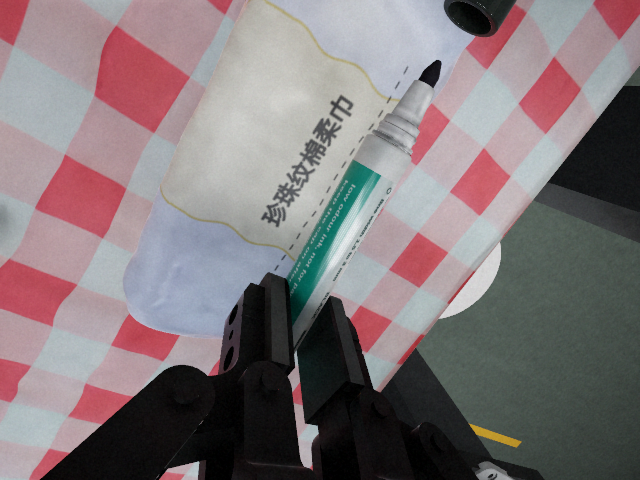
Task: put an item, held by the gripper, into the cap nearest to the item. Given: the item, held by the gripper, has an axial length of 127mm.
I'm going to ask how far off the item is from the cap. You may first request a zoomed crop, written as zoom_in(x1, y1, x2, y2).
zoom_in(310, 0, 530, 220)
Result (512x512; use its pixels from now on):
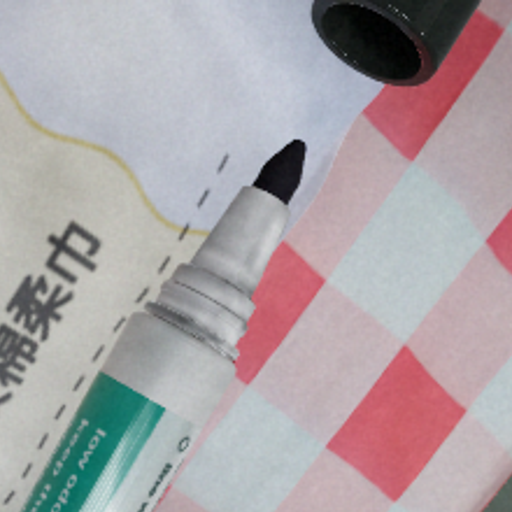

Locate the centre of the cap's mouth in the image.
(370, 42)

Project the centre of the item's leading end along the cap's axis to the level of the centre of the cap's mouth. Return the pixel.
(359, 51)

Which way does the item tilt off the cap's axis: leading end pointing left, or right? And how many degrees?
Left, 3.1°

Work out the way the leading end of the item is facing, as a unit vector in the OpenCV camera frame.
[0.48, -0.84, -0.24]

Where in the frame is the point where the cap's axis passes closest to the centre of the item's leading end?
(309, 136)

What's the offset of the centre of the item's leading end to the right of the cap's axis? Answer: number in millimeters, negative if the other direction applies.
-0.5

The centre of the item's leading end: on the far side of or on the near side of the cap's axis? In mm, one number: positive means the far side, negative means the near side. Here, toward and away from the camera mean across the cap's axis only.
3.2

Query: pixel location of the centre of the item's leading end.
(300, 142)

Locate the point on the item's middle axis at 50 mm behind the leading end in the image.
(96, 493)

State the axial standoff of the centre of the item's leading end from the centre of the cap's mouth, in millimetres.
11.5 mm

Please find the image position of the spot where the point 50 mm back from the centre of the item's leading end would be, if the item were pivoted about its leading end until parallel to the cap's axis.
(79, 483)
